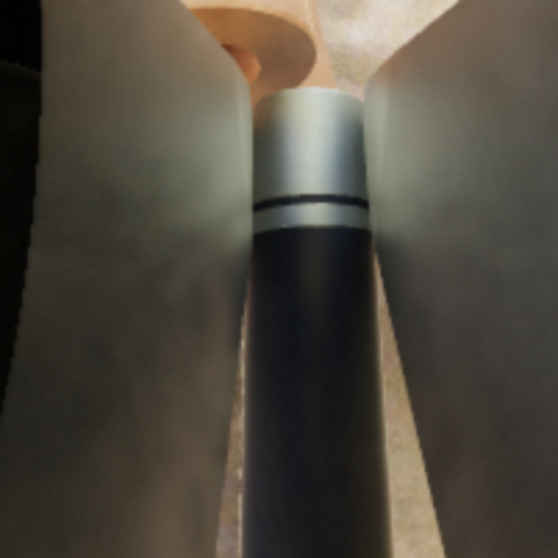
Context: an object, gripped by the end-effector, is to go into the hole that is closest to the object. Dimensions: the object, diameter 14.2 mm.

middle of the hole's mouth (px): x=191, y=77
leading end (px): x=307, y=100
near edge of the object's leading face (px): x=307, y=76
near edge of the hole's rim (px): x=179, y=45
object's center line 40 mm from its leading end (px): x=316, y=496
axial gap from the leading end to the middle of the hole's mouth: 4 mm
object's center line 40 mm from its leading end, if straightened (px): x=394, y=483
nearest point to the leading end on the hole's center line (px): x=195, y=105
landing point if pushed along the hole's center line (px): x=302, y=74
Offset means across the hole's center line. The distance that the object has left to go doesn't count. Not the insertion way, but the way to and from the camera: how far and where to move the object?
5 mm closer to the camera
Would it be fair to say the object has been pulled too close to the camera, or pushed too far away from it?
pushed
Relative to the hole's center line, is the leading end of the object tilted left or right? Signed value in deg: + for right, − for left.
11
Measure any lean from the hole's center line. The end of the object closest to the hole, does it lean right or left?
It leans right.
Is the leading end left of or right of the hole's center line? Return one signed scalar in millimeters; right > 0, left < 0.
13
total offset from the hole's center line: 13 mm
